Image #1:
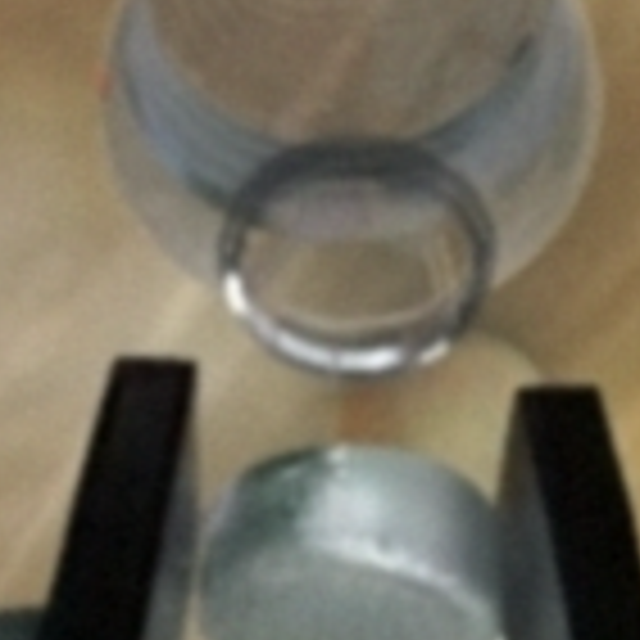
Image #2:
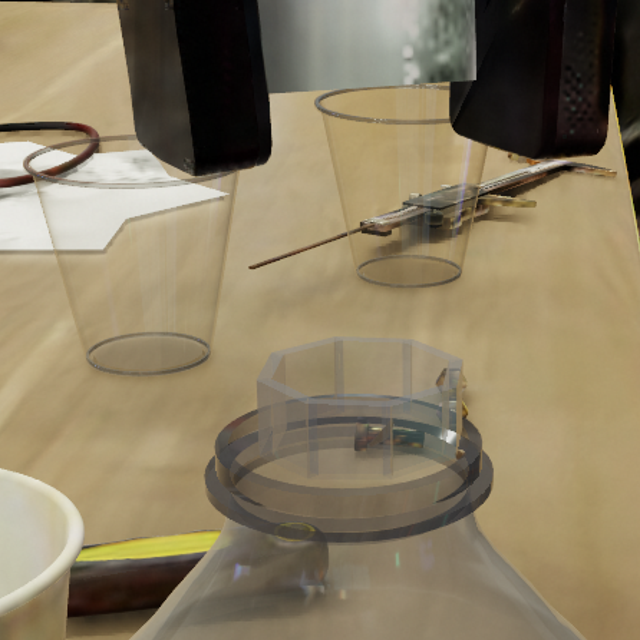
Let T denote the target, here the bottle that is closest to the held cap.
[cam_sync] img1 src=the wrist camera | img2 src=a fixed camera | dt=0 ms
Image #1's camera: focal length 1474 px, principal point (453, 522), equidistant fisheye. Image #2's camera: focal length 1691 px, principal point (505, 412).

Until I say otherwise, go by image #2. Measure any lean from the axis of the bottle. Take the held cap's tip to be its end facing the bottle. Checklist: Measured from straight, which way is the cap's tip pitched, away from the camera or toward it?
The tip is pitched 10.7° toward the camera.
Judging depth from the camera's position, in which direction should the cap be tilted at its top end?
Toward the camera's position
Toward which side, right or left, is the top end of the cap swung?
left
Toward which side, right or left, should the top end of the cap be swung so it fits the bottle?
right
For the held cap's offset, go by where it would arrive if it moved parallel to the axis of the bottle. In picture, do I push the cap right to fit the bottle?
Yes
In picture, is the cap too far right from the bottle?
No
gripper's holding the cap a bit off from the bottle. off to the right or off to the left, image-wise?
to the left
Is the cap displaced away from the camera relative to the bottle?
Yes
